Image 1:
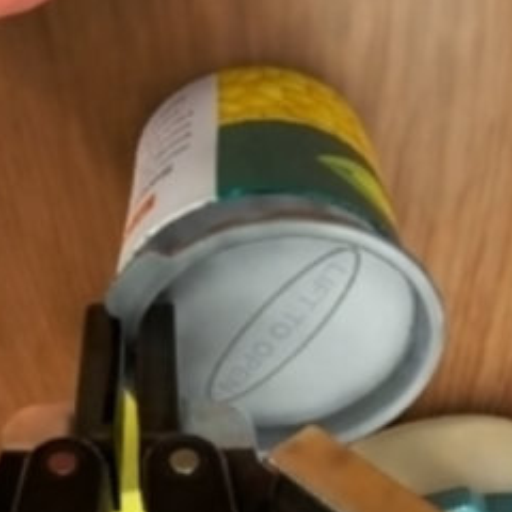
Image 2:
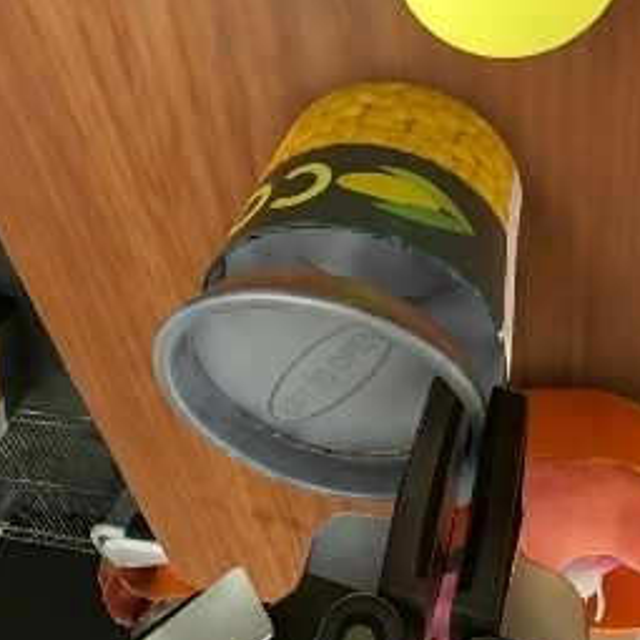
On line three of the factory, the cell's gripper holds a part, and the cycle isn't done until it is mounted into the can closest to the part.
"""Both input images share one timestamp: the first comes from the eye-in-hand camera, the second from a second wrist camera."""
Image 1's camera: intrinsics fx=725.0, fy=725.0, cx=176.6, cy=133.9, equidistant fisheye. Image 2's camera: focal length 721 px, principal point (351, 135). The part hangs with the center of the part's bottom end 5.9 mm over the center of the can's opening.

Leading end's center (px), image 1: (279, 329)
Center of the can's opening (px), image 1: (265, 311)
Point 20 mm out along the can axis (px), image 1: (269, 382)
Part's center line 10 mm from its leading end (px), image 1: (283, 361)
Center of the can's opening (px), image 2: (347, 346)
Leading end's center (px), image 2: (327, 368)
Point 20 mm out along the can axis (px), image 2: (321, 431)
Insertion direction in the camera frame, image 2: [0.23, -0.54, 0.81]
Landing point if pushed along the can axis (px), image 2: (335, 345)
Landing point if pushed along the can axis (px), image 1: (277, 309)

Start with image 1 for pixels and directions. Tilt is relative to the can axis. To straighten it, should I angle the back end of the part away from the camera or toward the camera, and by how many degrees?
Away from the camera, 6 degrees

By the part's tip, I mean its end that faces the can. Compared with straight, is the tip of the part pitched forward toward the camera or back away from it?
The tip is pitched back away from the camera.

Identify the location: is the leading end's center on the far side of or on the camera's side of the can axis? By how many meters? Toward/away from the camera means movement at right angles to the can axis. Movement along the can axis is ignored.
Camera's side, 0.0001 m

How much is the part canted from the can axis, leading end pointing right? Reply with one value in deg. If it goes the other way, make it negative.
-1

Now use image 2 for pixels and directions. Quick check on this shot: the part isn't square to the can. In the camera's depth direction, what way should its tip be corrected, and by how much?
Away from the camera, 6°
